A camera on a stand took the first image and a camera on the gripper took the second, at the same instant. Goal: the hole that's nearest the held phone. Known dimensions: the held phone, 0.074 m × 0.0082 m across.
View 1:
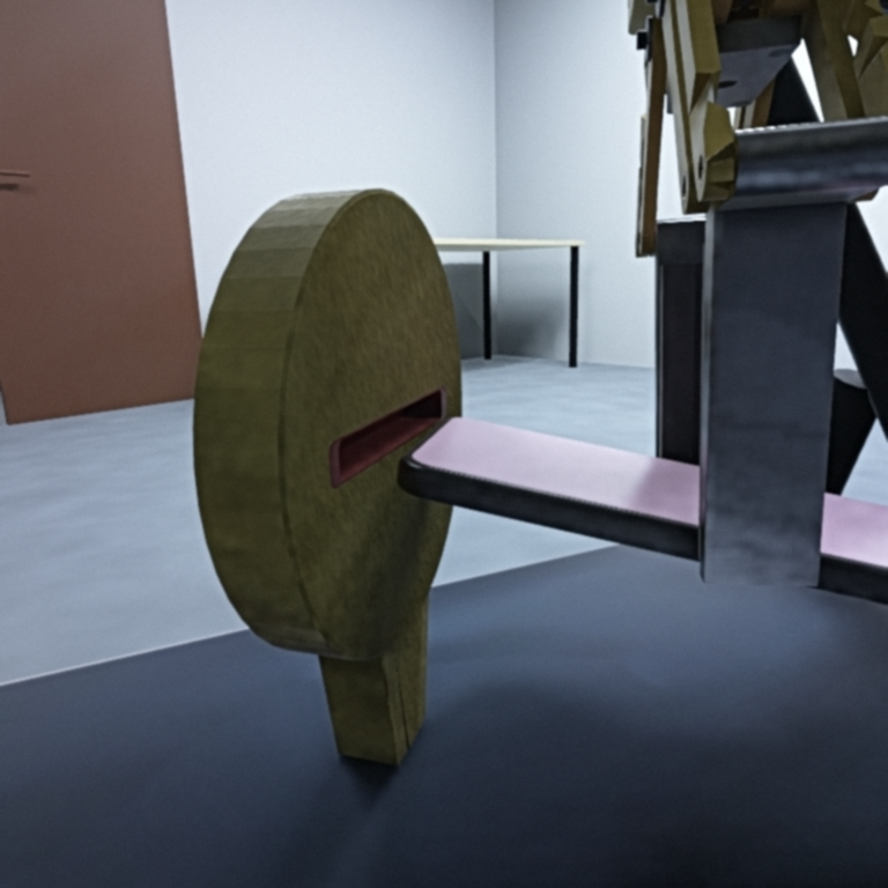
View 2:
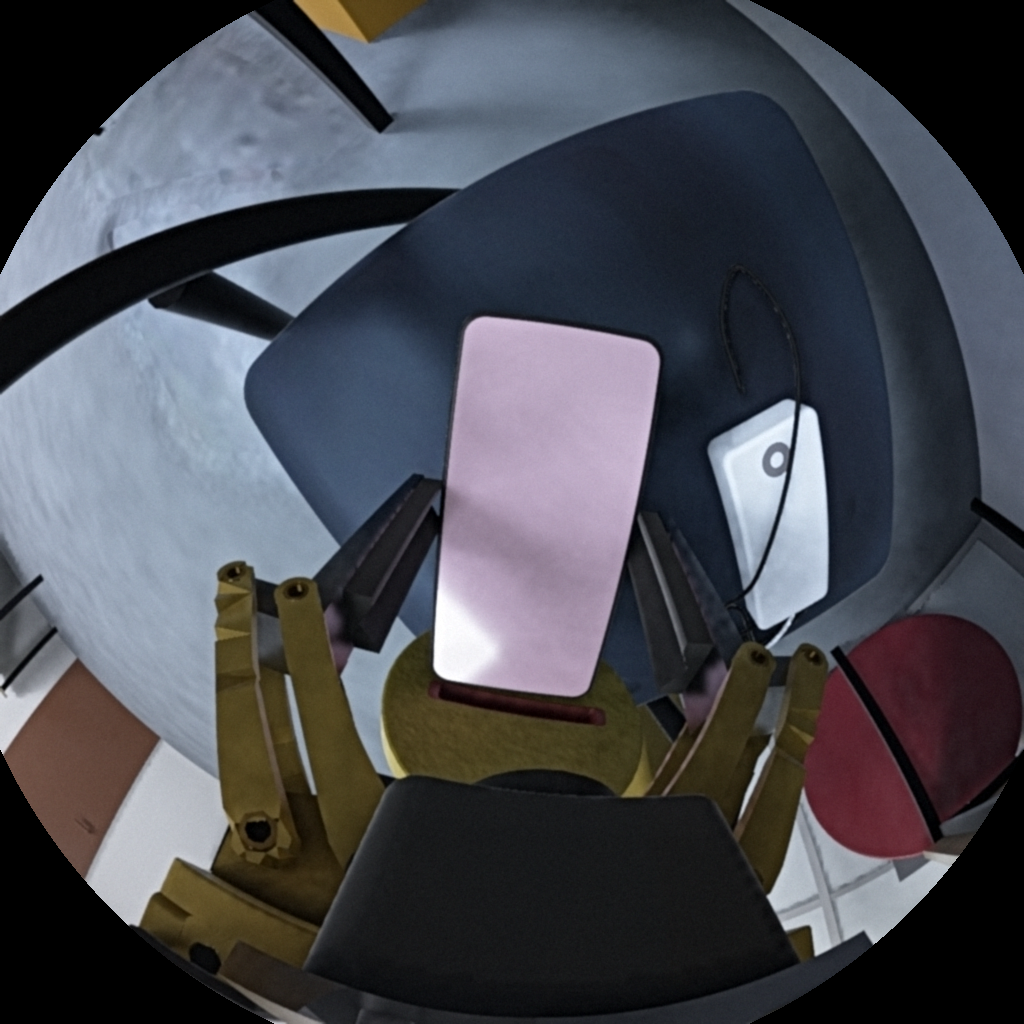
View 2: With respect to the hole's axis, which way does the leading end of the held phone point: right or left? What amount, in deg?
Right, 10°
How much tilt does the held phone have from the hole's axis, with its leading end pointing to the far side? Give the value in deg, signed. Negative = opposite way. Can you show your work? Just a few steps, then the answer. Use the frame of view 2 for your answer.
If it were straight, the held phone would be seen about 39° from end-on
It's seen about 49° from end-on
Its tail end leans 49 - 39 = 10° to the far side, so its leading end points to the near side
Answer: -10
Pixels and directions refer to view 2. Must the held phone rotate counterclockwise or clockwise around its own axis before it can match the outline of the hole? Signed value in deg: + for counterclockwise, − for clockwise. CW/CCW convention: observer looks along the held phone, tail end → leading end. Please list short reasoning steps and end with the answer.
Across its leading end, its midline runs from (439,676) to (579,695)
Matched to the hole, that would run from (438,678) to (579,693)
So it's rolled about 3° clockwise
Answer: +3
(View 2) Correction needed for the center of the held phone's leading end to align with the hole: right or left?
Right
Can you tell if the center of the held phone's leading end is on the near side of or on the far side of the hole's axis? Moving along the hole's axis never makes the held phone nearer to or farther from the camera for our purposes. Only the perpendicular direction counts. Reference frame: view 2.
Far side
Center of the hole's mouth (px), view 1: (399,427)
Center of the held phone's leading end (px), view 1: (422,446)
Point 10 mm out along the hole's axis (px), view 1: (434,428)
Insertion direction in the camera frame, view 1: [-0.95, -0.04, 0.30]
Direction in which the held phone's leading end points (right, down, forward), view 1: [-0.97, -0.21, 0.14]
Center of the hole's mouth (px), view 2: (520,706)
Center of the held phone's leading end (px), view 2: (509,687)
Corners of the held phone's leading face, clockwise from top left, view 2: (441,671), (579,690), (580,701), (437,681)
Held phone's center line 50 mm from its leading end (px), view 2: (525,594)
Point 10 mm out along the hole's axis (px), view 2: (526,694)
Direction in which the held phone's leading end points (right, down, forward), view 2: [-0.13, 0.96, 0.26]
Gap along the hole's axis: 4.1 mm
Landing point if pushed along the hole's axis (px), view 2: (507,692)
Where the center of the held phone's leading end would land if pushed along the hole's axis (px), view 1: (409,445)
